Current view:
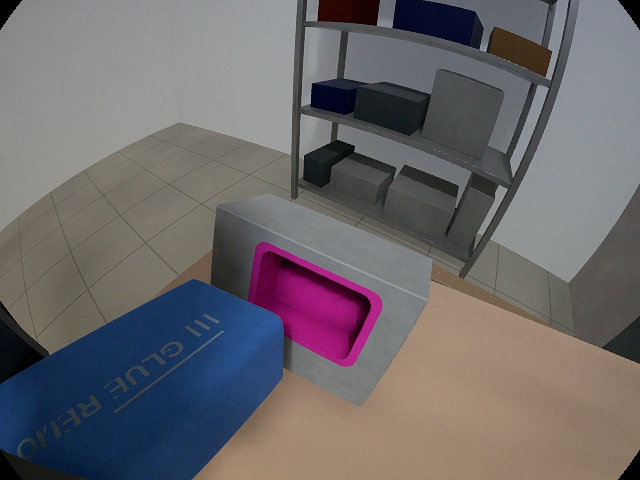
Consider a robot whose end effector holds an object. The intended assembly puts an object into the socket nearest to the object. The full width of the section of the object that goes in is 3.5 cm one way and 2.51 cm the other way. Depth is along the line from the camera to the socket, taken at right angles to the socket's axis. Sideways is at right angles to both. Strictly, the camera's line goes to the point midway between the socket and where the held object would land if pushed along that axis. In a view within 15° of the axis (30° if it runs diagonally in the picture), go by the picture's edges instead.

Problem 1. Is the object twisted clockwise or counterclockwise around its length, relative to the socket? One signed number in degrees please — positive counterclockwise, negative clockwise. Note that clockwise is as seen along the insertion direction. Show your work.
Across its leading end, its midline runs from (201, 306) to (285, 347)
Matched to the socket, that would run from (201, 299) to (284, 354)
So it's rolled about 10° counterclockwise
So: 10

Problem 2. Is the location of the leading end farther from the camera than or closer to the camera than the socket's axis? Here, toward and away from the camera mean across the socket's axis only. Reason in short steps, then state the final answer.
Leading end at (238, 325), socket at (304, 308)
Gap along the axis ≈ 15.5 mm
Pushed straight in, it lands at (267, 303)
Its miss has a component of 24.5 px farther from the camera
Scale that way ≈ 2.18 px/mm
Offset = 24.5 / 2.18 = 11.2 mm
So: Farther

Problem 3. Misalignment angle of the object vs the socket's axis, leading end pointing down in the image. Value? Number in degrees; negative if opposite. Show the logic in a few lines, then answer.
Leading end at (238, 325)
30 mm back along its center line: (163, 384)
If it were straight, that would be at (162, 383)
The difference has a component of 0.9 px down in the image
At about 4.27 px/mm, that's 0.9 / 4.27 = 0.2 mm
Its rear end leans asin(0.2 / 30) = 0° that way
So: 0

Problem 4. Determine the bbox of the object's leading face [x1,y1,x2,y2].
[197, 276, 286, 373]

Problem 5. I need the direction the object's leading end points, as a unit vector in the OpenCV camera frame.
[0.41, -0.27, 0.87]

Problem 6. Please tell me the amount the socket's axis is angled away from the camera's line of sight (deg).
41 deg
